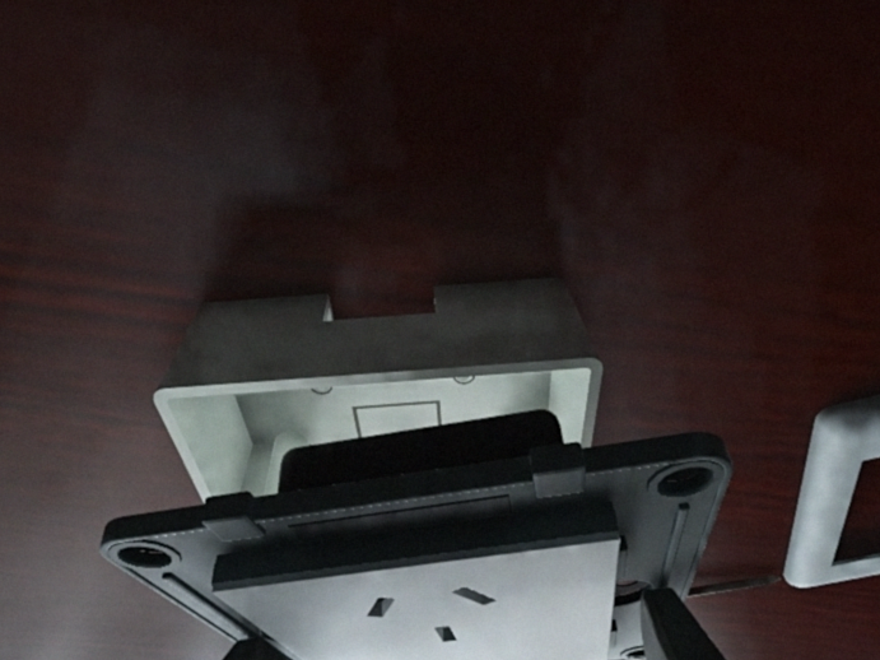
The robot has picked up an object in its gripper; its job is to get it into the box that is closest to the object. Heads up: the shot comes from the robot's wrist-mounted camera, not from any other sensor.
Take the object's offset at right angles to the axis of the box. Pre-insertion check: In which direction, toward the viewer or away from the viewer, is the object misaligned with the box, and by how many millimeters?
Toward the viewer, 26.0 mm
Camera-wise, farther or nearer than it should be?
Nearer
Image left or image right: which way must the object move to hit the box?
Image left
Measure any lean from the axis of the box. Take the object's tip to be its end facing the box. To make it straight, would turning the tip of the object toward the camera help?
No
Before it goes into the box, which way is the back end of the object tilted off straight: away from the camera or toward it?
The back end is tilted 12° away from the camera.
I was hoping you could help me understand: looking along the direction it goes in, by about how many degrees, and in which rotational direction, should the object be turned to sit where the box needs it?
8° clockwise
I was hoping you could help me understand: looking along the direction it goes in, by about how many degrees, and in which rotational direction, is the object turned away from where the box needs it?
8° counterclockwise
